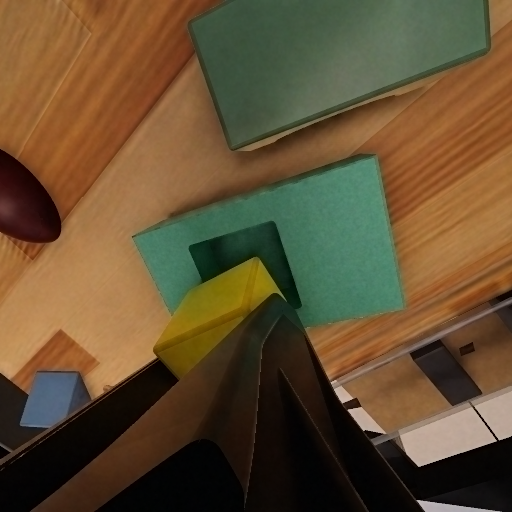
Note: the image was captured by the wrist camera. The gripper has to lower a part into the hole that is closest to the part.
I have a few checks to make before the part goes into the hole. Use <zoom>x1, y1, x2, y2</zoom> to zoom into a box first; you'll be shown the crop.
<zoom>90, 160, 360, 430</zoom>
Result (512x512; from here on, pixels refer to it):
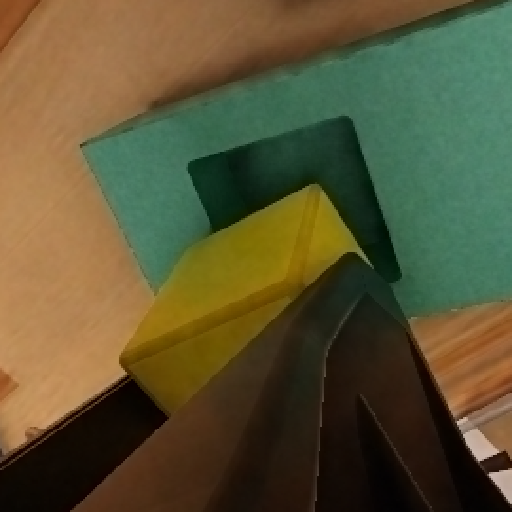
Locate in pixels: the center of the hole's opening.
(295, 222)
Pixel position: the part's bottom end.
(293, 277)
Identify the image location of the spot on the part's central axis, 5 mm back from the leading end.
(289, 294)
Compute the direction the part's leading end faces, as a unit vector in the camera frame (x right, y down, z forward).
[0.10, -0.41, 0.90]
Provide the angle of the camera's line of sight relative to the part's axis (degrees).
36°
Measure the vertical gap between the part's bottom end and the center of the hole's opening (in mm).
2.0 mm
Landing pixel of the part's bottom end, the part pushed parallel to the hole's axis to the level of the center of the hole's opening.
(295, 272)
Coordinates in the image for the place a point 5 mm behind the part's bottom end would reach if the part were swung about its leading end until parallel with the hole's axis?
(288, 293)
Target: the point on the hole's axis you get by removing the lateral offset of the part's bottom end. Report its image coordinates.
(292, 227)
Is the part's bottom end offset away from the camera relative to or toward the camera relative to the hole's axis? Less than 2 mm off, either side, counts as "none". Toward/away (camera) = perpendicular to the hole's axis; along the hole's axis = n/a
away
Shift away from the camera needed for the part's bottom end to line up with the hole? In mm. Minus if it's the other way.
-9.7
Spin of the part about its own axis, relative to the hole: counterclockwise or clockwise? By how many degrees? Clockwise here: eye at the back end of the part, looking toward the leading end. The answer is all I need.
counterclockwise, 12°
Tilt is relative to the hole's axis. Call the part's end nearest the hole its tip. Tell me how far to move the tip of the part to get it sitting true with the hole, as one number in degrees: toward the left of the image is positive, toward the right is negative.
-4°
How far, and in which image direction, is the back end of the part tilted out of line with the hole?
4° to the right
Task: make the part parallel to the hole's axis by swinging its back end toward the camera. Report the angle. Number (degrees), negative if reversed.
2
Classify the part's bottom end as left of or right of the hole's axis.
right
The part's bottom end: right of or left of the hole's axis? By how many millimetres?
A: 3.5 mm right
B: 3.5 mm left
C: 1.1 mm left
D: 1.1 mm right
A
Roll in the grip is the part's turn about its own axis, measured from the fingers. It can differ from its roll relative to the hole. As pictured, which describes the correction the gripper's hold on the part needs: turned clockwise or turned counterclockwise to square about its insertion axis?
It needs to be turned counterclockwise.
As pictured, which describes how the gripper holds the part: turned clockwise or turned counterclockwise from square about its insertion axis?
It's held turned clockwise from square.
